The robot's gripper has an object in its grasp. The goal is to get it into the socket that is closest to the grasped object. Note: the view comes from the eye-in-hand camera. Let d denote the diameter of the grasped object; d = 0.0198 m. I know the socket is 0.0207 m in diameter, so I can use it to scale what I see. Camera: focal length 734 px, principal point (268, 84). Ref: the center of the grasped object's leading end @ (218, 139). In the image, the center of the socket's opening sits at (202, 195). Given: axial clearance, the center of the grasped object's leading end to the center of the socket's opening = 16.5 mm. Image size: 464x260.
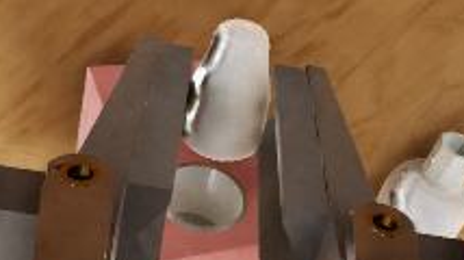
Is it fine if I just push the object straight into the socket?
No. Swing the object's back end 6° toward the camera, pivoting on its leading end. Move the object 0.33 cm toward the camera. Then push it straight in.
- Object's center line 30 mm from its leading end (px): (246, 29)
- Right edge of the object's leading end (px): (257, 149)
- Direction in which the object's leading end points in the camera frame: [-0.24, 0.83, 0.50]
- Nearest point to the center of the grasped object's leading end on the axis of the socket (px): (216, 148)
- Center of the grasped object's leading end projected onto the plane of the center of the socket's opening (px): (204, 186)
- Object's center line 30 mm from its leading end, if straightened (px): (248, 37)
